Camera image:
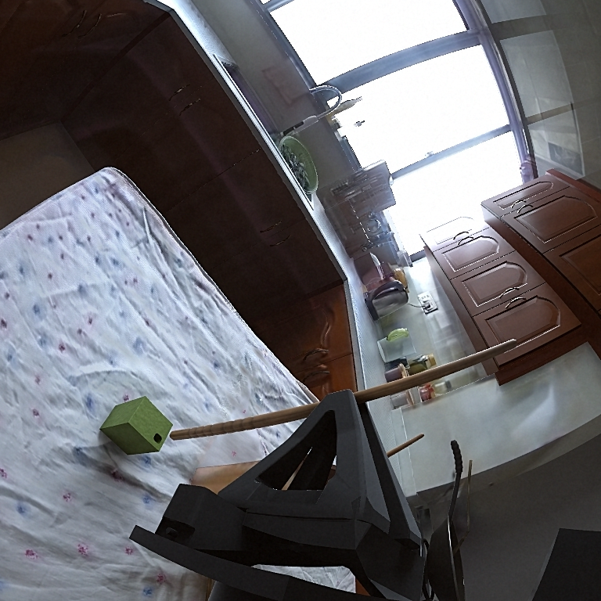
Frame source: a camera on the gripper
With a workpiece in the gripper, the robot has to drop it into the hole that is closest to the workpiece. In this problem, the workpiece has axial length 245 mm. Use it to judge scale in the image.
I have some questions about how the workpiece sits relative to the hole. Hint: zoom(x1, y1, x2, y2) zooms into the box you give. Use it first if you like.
zoom(110, 400, 210, 500)
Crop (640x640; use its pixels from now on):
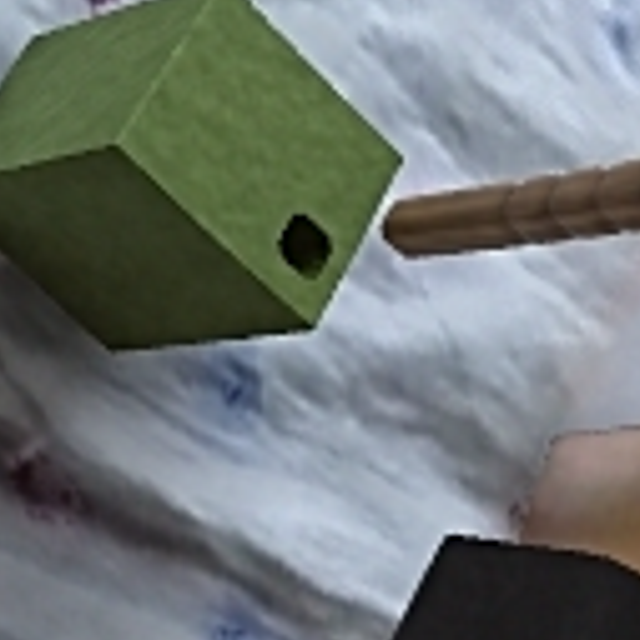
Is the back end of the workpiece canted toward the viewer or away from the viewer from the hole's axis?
toward
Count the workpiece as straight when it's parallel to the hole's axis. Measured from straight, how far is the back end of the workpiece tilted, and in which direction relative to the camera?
8.7°, toward the camera
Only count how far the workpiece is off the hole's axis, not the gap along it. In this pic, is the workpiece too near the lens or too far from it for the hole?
Too far
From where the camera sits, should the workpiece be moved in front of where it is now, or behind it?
in front
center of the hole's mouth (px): (305, 246)
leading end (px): (404, 229)
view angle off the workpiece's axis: 32.2°
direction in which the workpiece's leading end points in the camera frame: [-0.80, 0.38, 0.46]
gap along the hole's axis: 0.0153 m
